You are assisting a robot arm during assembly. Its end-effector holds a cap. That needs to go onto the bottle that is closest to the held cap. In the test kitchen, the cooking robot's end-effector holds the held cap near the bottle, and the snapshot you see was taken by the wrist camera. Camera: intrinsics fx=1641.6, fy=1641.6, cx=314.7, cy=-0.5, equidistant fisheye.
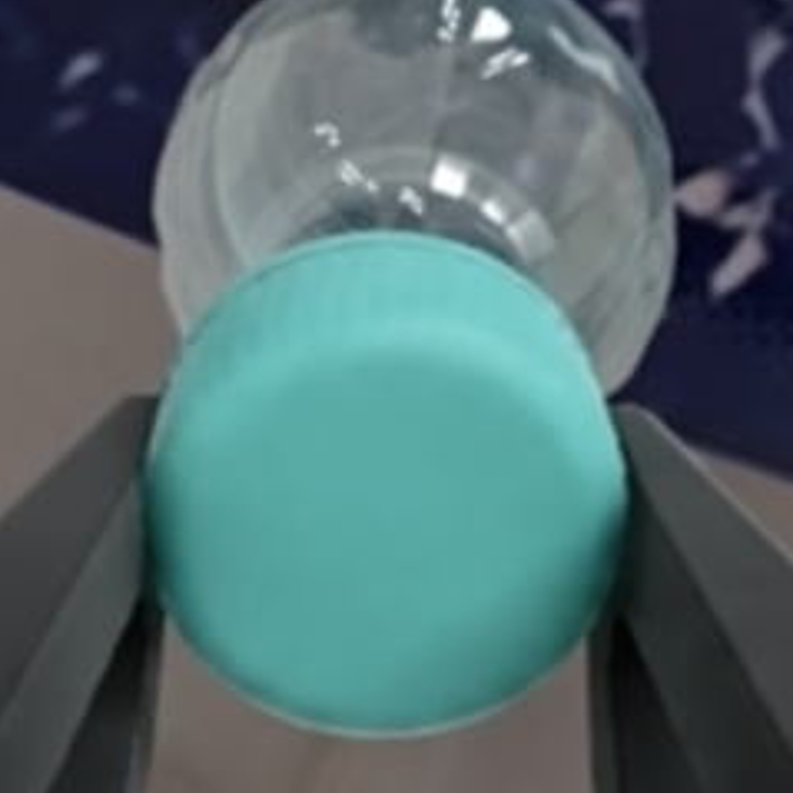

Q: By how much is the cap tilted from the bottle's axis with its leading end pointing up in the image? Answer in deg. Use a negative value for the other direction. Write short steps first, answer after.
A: Leading end at (380, 443)
10 mm back along its center line: (383, 501)
If it were straight, that would be at (372, 491)
The difference has a component of 9.4 px down in the image
At about 14.29 px/mm, that's 9.4 / 14.29 = 0.7 mm
Its rear end leans asin(0.7 / 10) = 4° that way, so its leading end points up in the image
Answer: 4

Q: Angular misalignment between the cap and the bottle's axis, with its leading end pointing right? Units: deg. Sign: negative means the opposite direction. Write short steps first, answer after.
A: Leading end at (380, 443)
10 mm back along its center line: (383, 501)
If it were straight, that would be at (372, 491)
The difference has a component of 10.7 px right
At about 15.45 px/mm, that's 10.7 / 15.45 = 0.7 mm
Its rear end leans asin(0.7 / 10) = 4° that way, so its leading end points left
Answer: -4
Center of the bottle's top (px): (399, 318)
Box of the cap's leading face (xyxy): [159, 230, 600, 635]
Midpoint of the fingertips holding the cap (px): (381, 468)
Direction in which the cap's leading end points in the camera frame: [0.02, -0.12, 0.99]
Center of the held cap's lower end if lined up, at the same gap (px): (378, 442)
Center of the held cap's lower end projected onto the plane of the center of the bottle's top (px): (401, 319)
